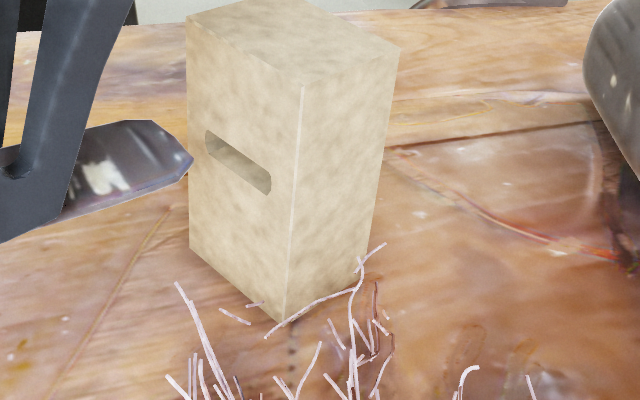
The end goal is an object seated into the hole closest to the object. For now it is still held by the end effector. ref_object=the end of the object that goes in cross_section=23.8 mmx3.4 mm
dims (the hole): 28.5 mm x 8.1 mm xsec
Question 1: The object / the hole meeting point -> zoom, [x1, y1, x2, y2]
[30, 0, 350, 320]
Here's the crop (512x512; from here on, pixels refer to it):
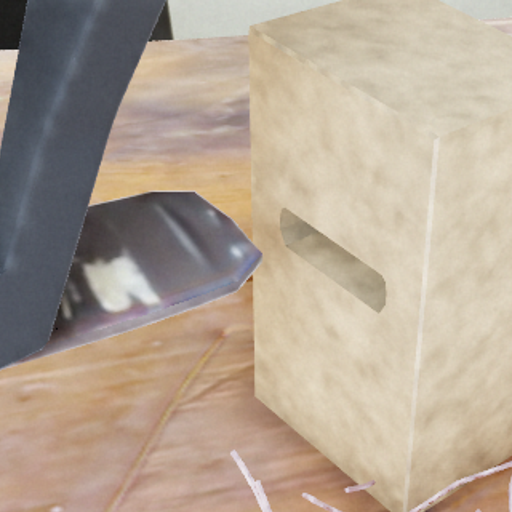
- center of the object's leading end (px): (238, 231)
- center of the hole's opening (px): (331, 259)
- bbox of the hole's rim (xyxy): [280, 207, 386, 313]
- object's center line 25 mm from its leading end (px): (94, 272)
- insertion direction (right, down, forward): [0.71, -0.37, 0.60]
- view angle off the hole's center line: 58°
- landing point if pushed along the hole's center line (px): (331, 194)
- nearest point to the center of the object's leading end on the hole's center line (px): (241, 299)
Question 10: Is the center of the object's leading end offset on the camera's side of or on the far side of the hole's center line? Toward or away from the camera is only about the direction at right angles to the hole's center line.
camera's side
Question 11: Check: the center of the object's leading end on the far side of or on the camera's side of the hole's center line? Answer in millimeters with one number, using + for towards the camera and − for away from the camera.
8.1
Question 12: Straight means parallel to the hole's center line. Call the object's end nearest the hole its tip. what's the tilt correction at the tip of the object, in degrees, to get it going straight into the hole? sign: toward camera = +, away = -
+4°
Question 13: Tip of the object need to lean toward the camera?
Yes
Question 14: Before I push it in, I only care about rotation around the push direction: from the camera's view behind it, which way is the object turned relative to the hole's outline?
Clockwise
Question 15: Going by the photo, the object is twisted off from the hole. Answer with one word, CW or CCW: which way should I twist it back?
CCW
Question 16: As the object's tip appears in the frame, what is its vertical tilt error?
Tip tilted down
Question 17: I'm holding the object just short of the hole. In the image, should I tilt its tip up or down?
Up
